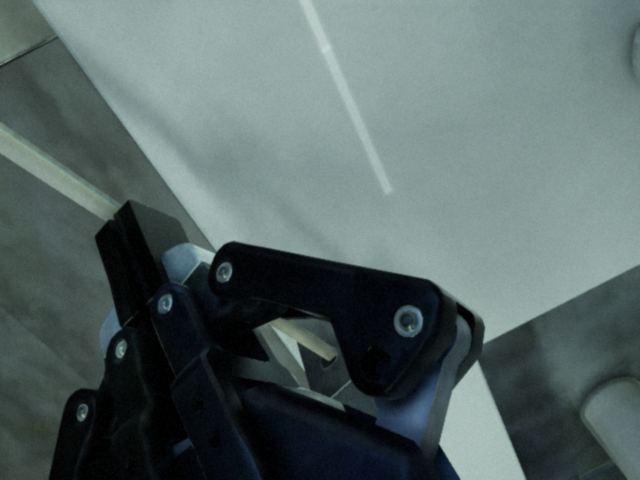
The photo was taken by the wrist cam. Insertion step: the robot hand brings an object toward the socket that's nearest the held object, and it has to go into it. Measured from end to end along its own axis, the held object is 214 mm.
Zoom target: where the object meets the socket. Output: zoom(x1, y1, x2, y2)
zoom(270, 290, 370, 390)
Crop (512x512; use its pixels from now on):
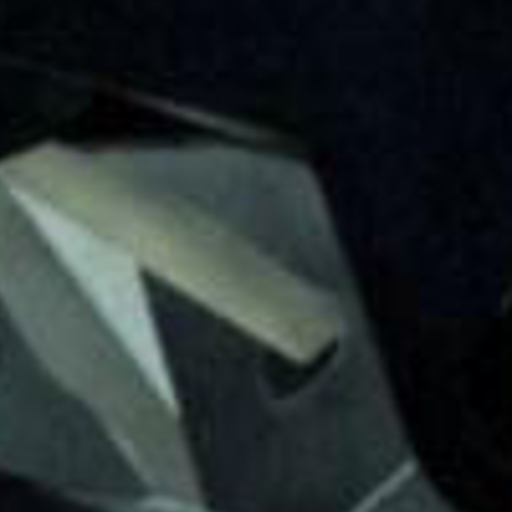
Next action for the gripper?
Swing the object's tail end 3° down in the image, pivoting on its leading end. Move the object 2.0 mm down in the image and 5.0 mm away from the camera. Then guide it straight in.
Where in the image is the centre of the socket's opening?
[300, 351]
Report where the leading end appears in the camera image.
[314, 330]
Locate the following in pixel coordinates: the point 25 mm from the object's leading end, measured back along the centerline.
[98, 187]
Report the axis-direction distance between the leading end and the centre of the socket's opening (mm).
3.7 mm
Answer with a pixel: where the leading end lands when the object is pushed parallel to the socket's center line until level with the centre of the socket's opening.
[345, 348]
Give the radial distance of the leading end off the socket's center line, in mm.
5.4 mm
